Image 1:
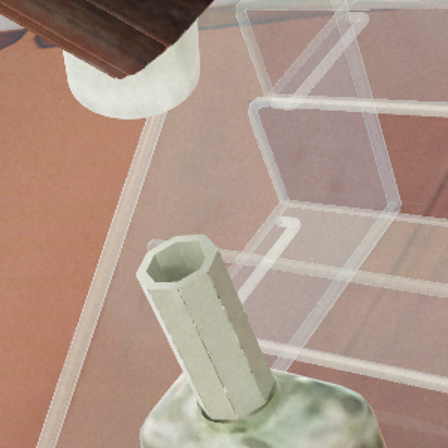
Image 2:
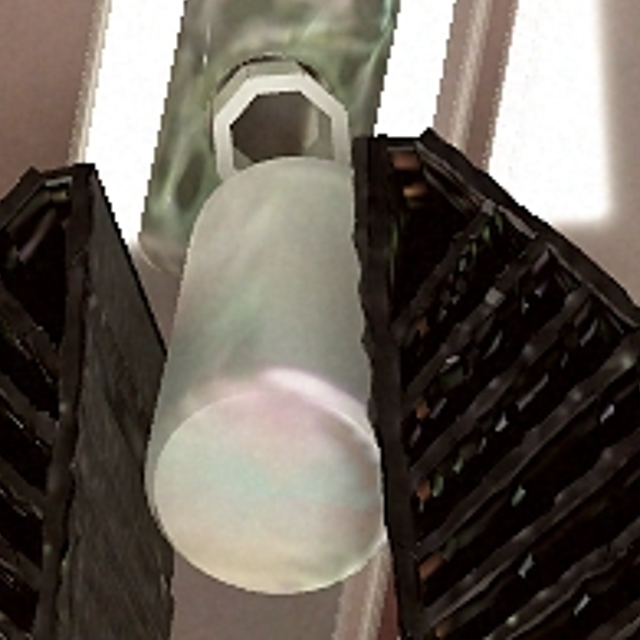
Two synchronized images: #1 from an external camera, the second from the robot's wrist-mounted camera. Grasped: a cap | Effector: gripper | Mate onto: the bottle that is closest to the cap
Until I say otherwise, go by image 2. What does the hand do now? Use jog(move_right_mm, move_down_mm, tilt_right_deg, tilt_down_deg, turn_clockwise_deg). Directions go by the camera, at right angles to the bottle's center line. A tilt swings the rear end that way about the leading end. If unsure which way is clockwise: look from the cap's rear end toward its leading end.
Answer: jog(-0.3, -6.1, 6, -21, 0)
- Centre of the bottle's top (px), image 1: (176, 261)
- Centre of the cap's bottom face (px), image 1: (133, 72)
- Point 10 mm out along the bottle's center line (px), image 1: (151, 206)
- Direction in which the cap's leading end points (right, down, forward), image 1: [0.04, 0.59, 0.80]
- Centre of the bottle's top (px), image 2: (282, 141)
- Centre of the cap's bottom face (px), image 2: (301, 257)
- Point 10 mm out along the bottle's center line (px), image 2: (286, 151)
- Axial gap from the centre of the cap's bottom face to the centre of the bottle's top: 31 mm
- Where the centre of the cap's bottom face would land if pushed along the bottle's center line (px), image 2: (286, 212)
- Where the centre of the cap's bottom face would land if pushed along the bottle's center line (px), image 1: (214, 260)
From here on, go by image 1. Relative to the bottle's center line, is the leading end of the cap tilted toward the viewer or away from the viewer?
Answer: Away
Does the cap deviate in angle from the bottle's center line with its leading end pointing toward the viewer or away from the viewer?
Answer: Away
